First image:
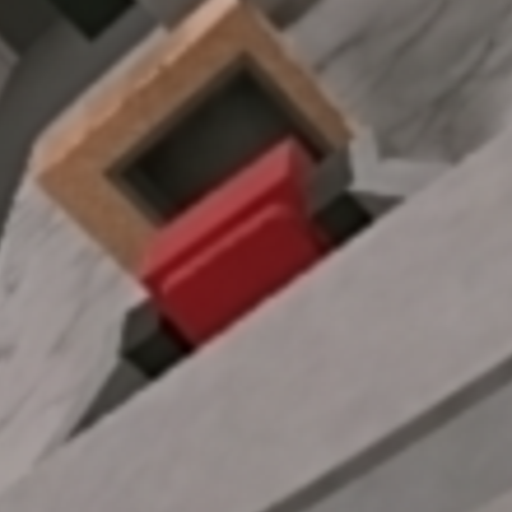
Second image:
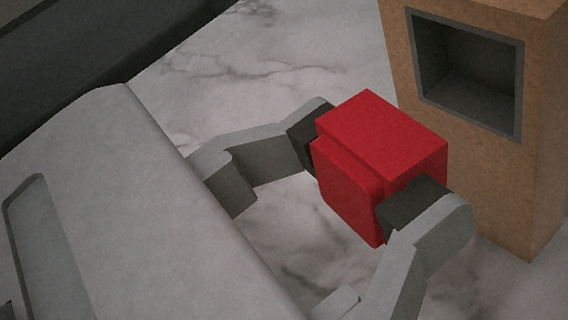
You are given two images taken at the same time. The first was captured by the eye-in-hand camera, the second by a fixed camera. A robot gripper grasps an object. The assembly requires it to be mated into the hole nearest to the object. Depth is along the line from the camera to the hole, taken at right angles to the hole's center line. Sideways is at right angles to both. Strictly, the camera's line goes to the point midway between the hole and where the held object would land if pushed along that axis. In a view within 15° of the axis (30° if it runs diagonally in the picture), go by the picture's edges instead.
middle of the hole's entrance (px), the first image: (235, 178)
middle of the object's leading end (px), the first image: (276, 252)
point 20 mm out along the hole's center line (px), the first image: (242, 216)
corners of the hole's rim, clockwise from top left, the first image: (117, 174), (244, 64), (351, 184), (227, 284)
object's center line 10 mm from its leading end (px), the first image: (273, 276)
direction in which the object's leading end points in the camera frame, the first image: [0.10, -0.44, 0.89]
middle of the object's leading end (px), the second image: (406, 153)
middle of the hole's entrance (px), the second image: (462, 75)
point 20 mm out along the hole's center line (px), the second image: (419, 116)
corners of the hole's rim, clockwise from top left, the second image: (411, 14), (515, 46), (513, 136), (423, 97)
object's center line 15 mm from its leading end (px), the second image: (366, 180)
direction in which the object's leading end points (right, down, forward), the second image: [0.82, -0.51, 0.26]
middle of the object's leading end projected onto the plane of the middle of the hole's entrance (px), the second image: (469, 93)
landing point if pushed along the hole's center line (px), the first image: (262, 192)

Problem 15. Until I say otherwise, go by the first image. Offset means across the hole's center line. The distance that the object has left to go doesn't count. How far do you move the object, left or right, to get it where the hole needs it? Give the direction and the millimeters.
5 mm left

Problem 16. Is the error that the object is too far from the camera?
Yes

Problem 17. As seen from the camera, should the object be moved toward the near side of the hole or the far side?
near

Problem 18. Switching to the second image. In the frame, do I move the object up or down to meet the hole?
up

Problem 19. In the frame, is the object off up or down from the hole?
down
